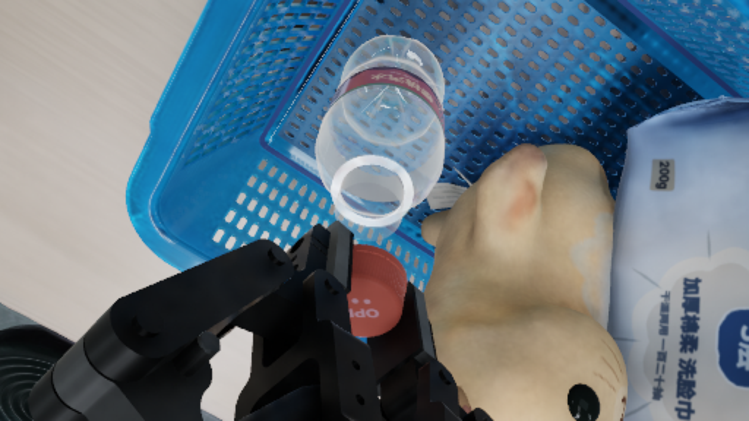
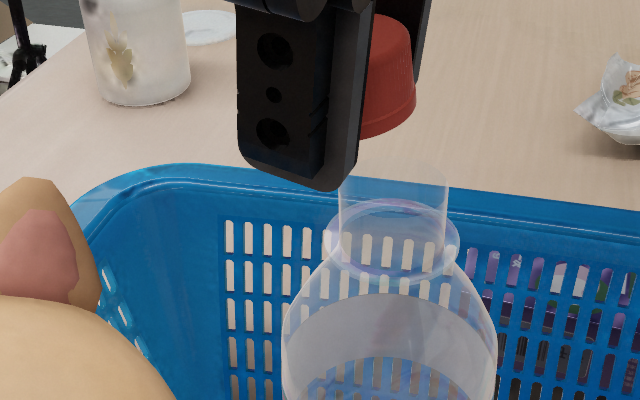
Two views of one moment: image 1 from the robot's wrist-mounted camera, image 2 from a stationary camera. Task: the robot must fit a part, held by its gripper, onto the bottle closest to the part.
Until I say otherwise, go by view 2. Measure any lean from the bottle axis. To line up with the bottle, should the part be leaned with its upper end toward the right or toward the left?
Its upper end should be leaned toward the right.
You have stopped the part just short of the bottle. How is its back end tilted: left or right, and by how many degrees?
Left, 6°
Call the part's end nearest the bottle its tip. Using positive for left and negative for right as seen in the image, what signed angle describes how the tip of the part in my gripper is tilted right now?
-6°
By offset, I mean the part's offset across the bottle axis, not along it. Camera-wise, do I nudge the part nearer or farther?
farther
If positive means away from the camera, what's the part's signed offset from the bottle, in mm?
-6 mm
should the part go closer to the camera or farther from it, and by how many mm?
farther from the camera, 6 mm
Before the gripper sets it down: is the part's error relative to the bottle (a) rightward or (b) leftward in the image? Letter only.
b
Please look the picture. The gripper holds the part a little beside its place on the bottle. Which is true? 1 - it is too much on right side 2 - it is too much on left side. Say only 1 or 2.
2
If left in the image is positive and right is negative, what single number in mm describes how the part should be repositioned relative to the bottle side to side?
-10 mm
